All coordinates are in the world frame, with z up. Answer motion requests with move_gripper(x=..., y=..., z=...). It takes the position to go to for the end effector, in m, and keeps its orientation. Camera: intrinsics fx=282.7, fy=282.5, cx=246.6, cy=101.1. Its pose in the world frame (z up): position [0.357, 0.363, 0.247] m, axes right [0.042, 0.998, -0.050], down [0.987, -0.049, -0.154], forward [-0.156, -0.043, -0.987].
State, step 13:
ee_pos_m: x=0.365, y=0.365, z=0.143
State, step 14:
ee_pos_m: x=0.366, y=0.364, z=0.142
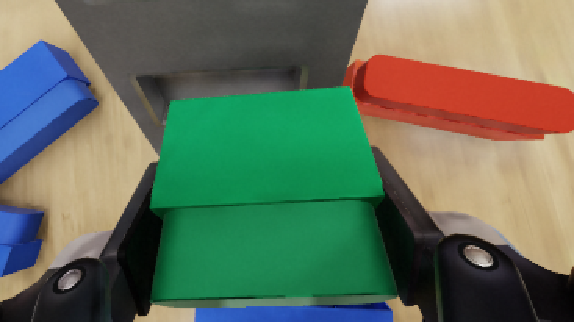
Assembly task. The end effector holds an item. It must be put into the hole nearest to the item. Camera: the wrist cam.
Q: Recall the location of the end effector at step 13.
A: x=0.365, y=0.365, z=0.143
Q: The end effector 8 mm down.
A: move_gripper(x=0.366, y=0.364, z=0.134)
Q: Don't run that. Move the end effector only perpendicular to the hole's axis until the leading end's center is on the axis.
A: move_gripper(x=0.370, y=0.347, z=0.135)
